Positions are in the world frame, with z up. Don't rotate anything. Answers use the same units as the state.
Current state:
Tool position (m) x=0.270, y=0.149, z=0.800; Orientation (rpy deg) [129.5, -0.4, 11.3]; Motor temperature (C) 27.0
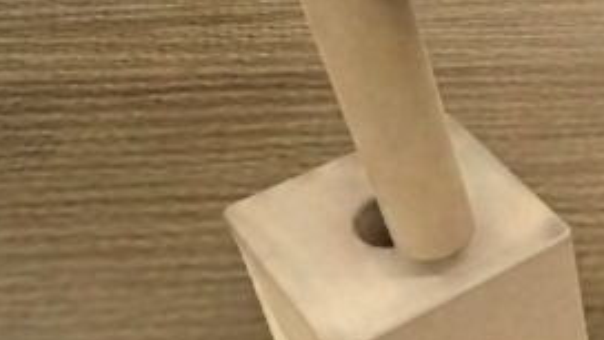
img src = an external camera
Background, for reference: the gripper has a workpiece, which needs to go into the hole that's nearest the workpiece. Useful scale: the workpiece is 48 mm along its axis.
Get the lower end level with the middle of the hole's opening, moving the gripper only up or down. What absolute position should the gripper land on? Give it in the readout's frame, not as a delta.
x=0.270, y=0.149, z=0.798
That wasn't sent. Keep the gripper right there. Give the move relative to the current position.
x=0.000, y=0.000, z=0.000
